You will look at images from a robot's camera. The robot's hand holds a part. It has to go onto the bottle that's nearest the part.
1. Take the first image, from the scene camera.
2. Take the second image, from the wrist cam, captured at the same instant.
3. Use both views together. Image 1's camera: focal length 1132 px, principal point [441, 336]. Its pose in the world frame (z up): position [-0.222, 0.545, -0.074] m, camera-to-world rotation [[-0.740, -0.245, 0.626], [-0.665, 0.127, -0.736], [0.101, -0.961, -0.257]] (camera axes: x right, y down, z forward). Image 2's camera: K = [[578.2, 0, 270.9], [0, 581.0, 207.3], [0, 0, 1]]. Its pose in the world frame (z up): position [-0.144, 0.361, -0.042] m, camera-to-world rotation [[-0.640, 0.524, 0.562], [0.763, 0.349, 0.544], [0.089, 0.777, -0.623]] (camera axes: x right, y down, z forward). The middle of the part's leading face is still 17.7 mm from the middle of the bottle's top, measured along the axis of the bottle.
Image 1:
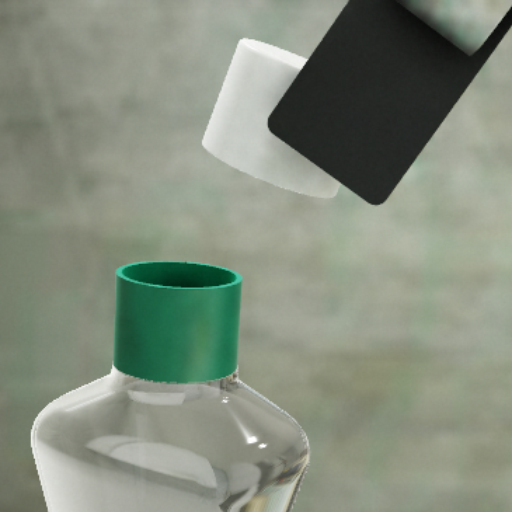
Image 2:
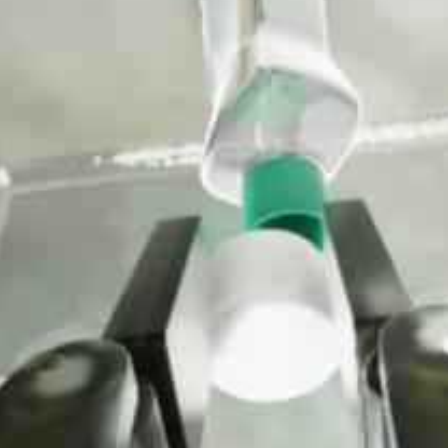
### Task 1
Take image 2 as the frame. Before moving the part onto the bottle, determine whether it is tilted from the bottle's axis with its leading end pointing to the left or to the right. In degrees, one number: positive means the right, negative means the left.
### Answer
-2

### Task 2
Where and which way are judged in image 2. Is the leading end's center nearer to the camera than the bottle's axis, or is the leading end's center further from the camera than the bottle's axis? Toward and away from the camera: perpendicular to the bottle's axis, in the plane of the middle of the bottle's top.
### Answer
nearer

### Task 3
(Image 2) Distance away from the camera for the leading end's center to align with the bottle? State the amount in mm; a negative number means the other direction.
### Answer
12.9

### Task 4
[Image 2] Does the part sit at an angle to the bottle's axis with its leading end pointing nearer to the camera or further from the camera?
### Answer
further

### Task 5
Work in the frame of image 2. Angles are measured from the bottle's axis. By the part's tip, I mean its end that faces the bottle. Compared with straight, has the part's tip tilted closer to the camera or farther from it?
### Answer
Farther from the camera.

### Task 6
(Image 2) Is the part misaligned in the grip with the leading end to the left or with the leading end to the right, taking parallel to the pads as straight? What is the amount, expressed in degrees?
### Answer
left, 2°

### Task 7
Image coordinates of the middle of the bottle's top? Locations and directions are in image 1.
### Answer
[179, 274]

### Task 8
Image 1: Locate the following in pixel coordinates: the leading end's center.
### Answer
[269, 169]

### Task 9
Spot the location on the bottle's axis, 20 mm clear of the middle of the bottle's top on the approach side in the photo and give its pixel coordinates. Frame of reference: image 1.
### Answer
[185, 151]

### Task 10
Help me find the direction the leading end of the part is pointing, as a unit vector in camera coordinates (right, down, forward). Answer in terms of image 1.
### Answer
[-0.39, 0.89, 0.25]

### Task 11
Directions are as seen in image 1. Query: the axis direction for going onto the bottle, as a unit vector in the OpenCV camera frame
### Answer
[-0.10, 0.96, 0.26]

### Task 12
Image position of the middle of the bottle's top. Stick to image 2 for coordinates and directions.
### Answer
[290, 238]

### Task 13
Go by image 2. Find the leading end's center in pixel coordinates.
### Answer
[264, 280]

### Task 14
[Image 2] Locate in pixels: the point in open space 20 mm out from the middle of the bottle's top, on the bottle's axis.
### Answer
[301, 320]

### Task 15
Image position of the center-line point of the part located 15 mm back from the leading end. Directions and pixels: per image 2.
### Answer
[271, 341]

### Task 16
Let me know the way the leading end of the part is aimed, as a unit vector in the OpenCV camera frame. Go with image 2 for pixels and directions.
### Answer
[-0.09, -0.56, 0.82]

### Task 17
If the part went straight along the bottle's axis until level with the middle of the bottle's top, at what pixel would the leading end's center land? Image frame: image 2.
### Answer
[257, 205]

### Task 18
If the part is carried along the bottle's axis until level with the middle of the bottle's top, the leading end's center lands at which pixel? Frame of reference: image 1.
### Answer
[263, 273]

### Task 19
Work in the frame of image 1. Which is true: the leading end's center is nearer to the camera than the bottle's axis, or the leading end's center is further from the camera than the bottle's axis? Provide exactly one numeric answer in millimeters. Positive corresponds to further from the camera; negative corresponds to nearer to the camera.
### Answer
4.3

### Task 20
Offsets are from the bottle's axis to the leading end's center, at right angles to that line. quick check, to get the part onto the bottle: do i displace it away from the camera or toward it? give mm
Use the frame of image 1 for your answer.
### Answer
toward the camera, 4.3 mm
